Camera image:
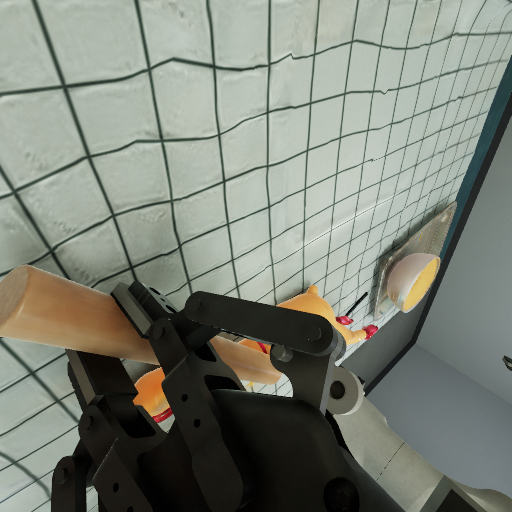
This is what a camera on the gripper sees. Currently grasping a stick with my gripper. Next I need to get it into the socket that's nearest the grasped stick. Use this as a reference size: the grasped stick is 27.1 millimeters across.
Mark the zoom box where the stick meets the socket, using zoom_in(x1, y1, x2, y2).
zoom_in(200, 320, 390, 510)
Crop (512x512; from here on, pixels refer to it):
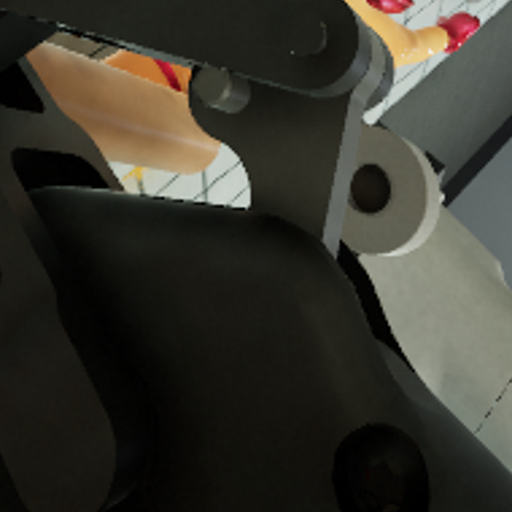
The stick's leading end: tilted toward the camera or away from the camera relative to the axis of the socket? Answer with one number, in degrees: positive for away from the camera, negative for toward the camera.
2.8
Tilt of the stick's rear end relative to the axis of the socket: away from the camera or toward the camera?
Toward
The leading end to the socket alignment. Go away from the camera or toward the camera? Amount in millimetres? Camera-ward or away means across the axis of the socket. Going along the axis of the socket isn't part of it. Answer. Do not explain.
2.1 mm away
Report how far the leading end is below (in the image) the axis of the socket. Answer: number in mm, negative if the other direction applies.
-1.5
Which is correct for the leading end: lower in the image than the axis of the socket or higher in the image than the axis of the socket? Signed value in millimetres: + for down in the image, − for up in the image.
-1.5
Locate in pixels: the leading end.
(189, 135)
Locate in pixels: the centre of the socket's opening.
(365, 187)
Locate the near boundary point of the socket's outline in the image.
(390, 193)
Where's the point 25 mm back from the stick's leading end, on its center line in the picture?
(160, 127)
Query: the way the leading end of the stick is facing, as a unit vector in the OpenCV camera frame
[0.45, 0.42, 0.78]
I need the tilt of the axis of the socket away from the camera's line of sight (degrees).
16.0
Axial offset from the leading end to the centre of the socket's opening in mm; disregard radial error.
Can't tell exactly from this far: about 202 to 257 mm. A closer look would settle it.
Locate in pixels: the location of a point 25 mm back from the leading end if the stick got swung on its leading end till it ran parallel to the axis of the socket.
(157, 126)
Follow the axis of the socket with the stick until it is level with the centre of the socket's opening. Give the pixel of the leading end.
(369, 185)
